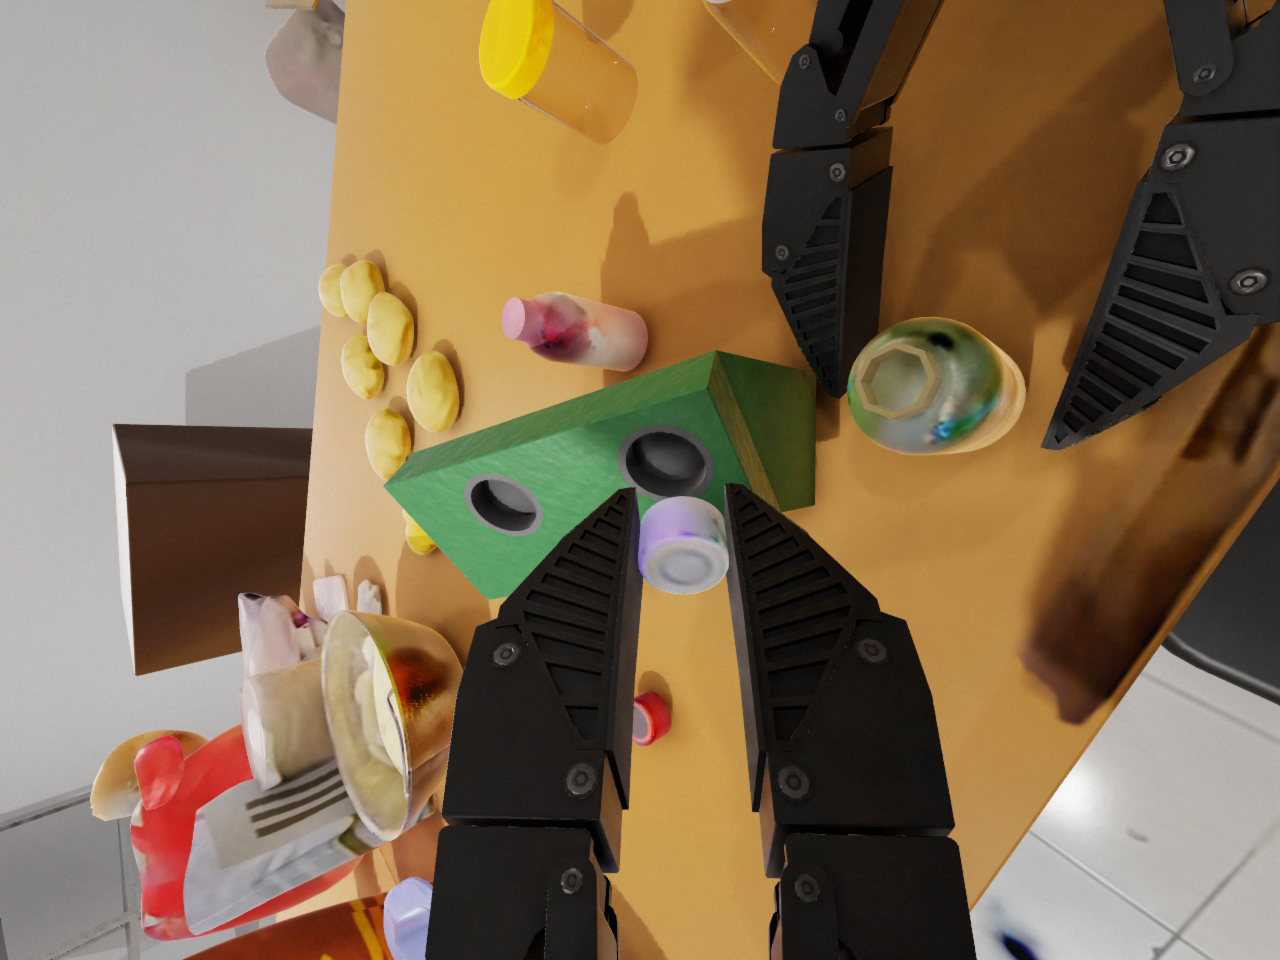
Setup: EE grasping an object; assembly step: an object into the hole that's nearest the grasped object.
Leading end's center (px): (682, 525)
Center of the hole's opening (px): (665, 466)
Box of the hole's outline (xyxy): [625, 432, 705, 496]
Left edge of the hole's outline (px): (625, 456)
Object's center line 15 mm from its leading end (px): (683, 566)
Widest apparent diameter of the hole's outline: 81 px
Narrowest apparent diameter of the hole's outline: 63 px
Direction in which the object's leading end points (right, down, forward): [0.05, -0.62, 0.78]
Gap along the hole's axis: 25.7 mm
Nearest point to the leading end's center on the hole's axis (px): (648, 522)
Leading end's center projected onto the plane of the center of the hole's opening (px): (694, 468)
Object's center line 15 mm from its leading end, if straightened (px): (673, 566)

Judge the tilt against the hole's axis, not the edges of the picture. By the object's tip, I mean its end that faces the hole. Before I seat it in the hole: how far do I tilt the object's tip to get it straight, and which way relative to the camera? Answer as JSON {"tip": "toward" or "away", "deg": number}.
{"tip": "toward", "deg": 2.8}

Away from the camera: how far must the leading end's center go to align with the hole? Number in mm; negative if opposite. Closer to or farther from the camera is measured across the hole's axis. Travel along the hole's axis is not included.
2.0

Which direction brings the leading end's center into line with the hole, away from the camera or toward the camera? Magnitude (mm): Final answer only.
Away, 2.0 mm

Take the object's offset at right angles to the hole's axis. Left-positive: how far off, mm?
-9.2 mm

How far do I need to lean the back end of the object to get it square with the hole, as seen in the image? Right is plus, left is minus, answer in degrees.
-9.3°

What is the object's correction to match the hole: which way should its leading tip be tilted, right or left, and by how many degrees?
Right, 9.3 degrees
